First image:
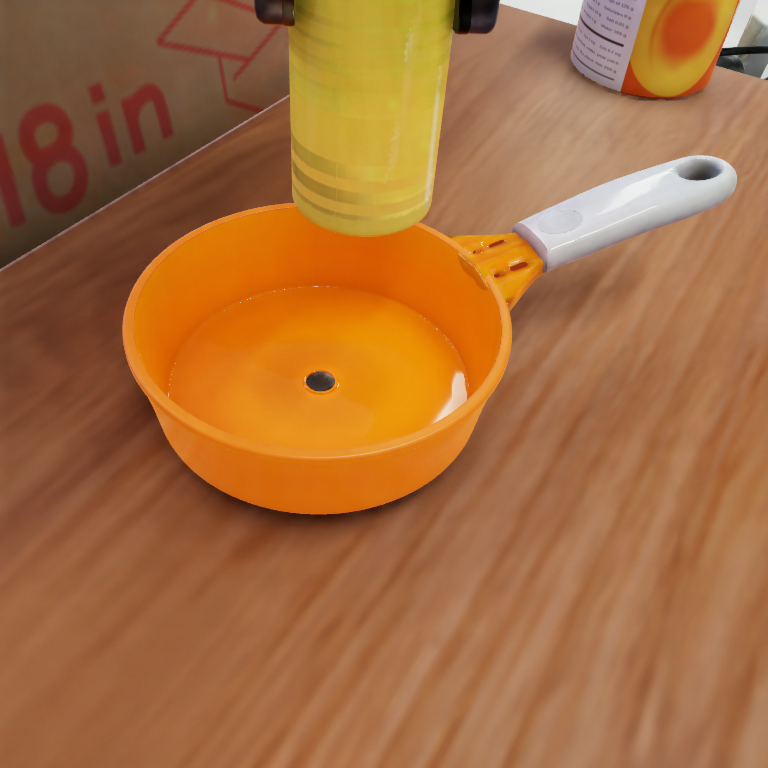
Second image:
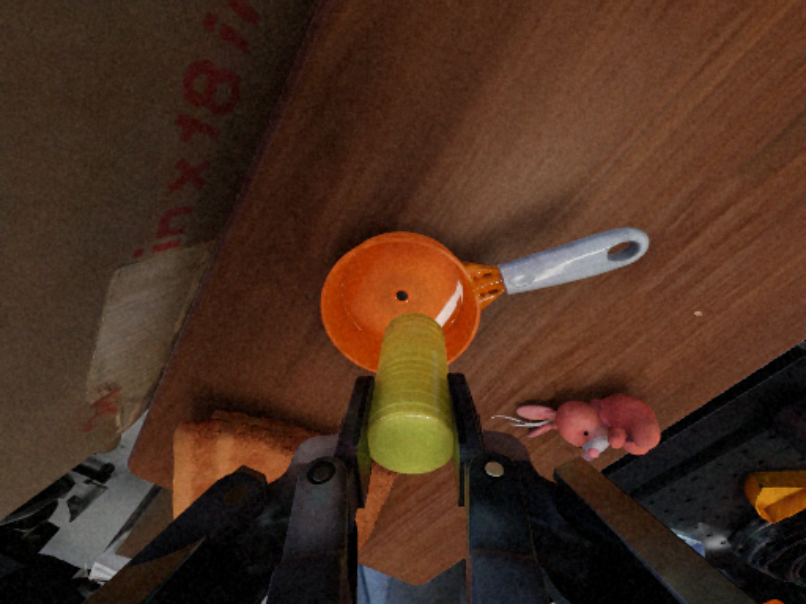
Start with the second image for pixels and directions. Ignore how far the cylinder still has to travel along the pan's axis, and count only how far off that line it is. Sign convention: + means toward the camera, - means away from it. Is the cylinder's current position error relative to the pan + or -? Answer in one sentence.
The error is +.
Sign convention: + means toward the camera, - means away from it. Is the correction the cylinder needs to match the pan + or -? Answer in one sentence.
The correction is -.
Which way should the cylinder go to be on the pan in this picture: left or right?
left
